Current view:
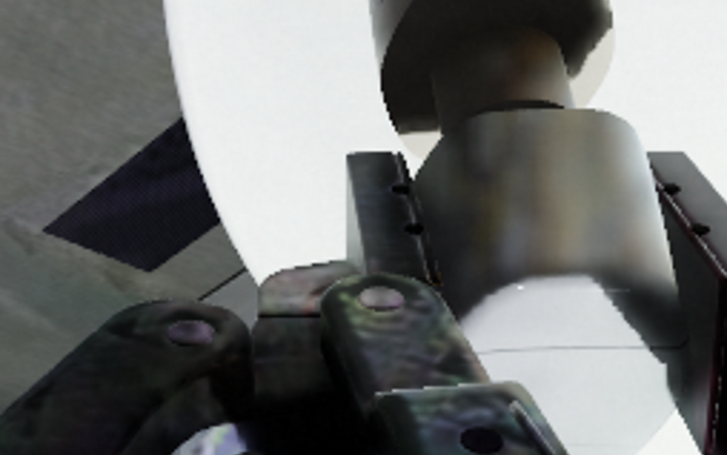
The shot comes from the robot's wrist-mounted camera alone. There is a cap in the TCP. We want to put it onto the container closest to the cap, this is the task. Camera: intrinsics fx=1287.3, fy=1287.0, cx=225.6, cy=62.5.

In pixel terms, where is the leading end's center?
(521, 232)
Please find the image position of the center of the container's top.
(514, 141)
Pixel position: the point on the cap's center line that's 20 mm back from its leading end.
(549, 375)
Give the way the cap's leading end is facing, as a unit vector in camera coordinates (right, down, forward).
[0.00, -0.71, 0.70]
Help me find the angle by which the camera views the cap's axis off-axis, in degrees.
54°
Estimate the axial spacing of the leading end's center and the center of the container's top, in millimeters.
14.9 mm
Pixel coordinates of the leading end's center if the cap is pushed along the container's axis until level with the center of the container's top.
(500, 135)
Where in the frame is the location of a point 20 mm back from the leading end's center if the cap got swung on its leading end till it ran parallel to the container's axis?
(553, 382)
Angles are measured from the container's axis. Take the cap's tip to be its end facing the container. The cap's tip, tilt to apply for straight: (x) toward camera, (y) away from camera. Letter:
x
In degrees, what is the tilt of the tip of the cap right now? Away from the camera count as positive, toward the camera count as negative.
+5°
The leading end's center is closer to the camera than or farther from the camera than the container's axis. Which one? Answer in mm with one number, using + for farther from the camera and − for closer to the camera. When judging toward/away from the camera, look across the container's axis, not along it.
-2.1
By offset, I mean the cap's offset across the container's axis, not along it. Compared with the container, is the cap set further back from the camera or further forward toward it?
Further forward
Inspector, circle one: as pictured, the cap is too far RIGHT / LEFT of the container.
Left
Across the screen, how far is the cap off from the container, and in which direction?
1.6 mm to the left
